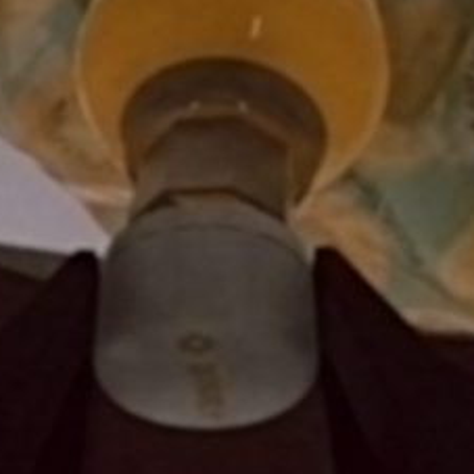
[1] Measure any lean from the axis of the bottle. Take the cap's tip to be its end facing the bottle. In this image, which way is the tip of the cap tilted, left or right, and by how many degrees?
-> Left, 5 degrees
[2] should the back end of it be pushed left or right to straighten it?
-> left
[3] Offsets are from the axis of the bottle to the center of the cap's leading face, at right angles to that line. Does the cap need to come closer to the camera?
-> Yes.
